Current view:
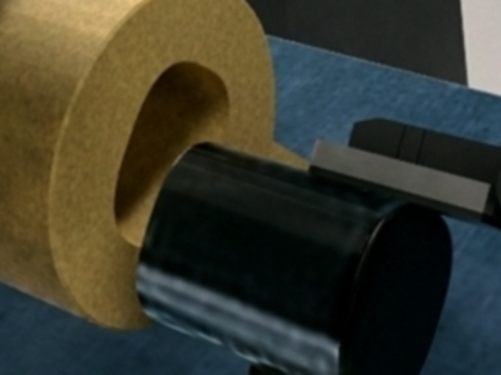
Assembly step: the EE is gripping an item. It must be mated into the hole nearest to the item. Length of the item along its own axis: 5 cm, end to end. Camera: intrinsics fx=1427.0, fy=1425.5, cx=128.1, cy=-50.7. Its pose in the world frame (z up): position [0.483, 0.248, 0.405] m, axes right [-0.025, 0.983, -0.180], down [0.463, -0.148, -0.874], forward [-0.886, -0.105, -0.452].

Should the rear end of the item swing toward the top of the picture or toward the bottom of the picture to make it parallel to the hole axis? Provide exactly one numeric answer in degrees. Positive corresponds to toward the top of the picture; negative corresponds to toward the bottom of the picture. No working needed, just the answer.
-1
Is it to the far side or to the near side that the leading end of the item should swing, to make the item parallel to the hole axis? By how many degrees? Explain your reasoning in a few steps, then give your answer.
Leading end at [197, 234]
30 mm back along its center line: [314, 276]
If it were straight, that would be at [321, 280]
The difference has a component of 7.9 px to the near side
At about 2.54 px/mm, that's 7.9 / 2.54 = 3.1 mm
Its rear end leans asin(3.1 / 30) = 6° that way, so its leading end points to the far side
Answer: 6° to the near side
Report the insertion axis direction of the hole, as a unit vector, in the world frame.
[-0.61, -0.79, 0.00]
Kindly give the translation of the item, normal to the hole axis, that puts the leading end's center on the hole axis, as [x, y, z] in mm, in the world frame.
[-6.9, 5.4, 10.3]
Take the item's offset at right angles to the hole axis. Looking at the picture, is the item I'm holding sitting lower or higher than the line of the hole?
lower
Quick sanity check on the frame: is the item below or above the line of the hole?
Below
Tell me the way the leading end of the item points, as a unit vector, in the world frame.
[-0.66, -0.75, -0.08]
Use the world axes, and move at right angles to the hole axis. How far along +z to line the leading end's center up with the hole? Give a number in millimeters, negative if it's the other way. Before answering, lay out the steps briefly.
Move toward the bottom of the picture ≈ -13.5 mm, along [0.57, -0.44, -0.69]
Move to the far side ≈ -1.4 mm, along [-0.54, 0.42, -0.72]
z: -13.5 × -0.69 + -1.4 × -0.72 = 10.3 mm
Answer: 10.3
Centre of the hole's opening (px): [174, 156]
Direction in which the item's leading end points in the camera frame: [-0.70, -0.12, 0.70]
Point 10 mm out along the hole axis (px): [212, 169]
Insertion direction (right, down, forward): [-0.76, -0.17, 0.63]
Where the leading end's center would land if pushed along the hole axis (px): [156, 219]
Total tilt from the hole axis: 6°
